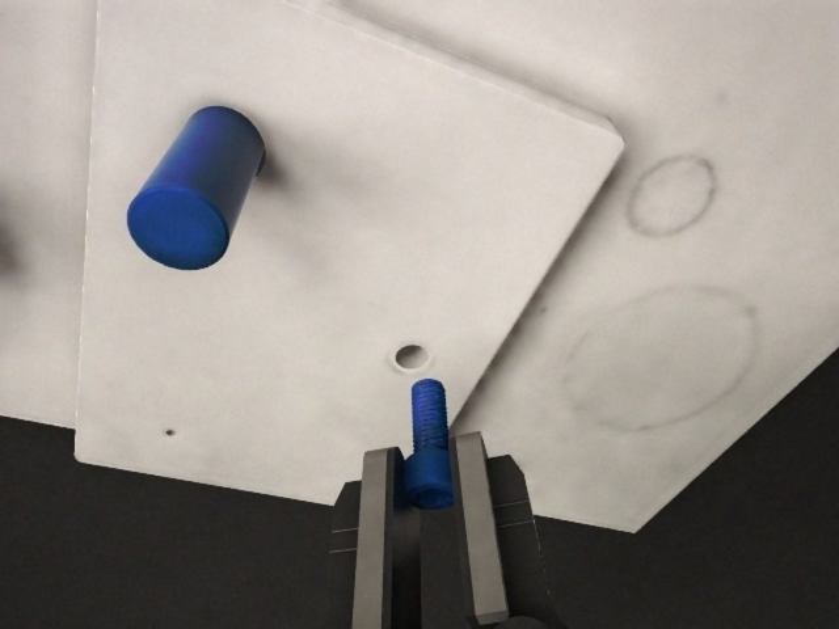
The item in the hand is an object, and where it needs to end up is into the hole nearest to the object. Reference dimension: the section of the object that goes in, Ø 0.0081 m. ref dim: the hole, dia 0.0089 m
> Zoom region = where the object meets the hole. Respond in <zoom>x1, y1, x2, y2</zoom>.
<zoom>290, 230, 600, 540</zoom>
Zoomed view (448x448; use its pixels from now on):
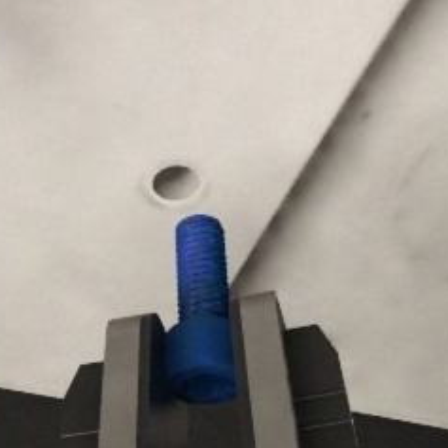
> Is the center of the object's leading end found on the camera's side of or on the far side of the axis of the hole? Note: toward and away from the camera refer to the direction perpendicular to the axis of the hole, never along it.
camera's side
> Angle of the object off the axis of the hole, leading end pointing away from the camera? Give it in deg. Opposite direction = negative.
-8
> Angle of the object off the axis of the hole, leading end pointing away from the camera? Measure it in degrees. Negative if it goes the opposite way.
-8
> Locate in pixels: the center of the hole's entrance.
[176, 184]
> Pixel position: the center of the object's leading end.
[199, 229]
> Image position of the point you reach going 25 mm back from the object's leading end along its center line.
[207, 367]
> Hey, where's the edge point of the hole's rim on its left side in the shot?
[152, 185]
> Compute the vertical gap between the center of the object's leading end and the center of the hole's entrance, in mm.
20 mm
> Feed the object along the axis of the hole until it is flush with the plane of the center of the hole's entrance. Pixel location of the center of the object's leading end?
[192, 150]
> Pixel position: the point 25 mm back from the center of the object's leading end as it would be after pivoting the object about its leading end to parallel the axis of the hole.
[210, 354]
